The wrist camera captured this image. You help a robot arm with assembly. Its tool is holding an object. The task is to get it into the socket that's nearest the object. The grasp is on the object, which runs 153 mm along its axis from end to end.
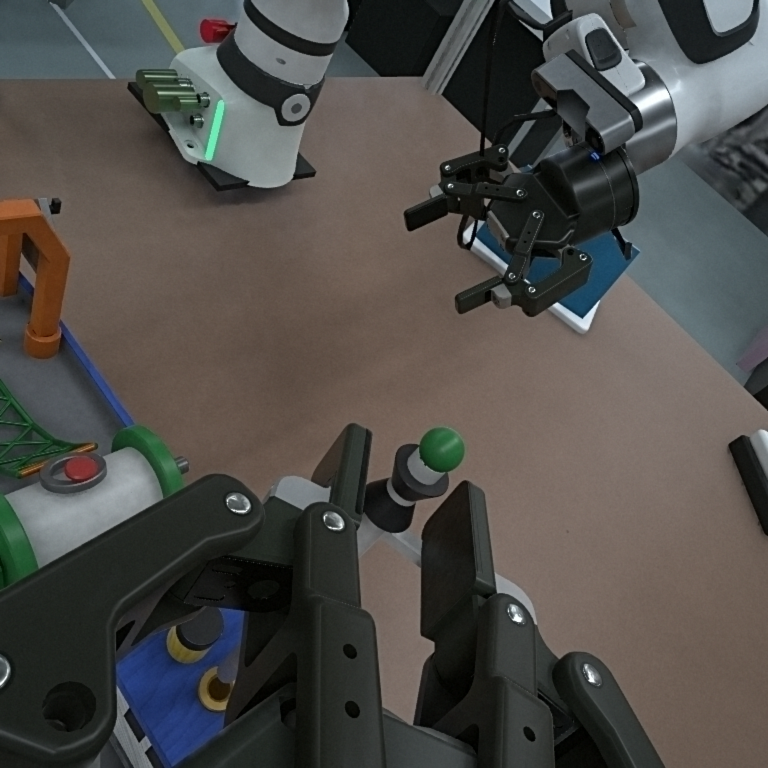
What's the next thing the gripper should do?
Swing the object's back end 3° left and 4° down in the image, pivoting on its leading end. Move the object 1.8 mm right and 1.4 mm down in the image. Then slide it straight in.
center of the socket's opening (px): (220, 687)
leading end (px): (225, 673)
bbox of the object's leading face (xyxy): [215, 663, 234, 684]
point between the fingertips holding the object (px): (399, 477)
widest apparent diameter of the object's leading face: 20 px
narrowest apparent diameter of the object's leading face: 19 px
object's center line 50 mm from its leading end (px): (278, 618)
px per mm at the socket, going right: 2.6
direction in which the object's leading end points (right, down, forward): [-0.50, 0.63, 0.60]

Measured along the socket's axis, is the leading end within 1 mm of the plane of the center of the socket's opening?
no
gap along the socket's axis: 12.4 mm
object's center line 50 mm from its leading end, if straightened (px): (269, 628)
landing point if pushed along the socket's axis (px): (216, 683)
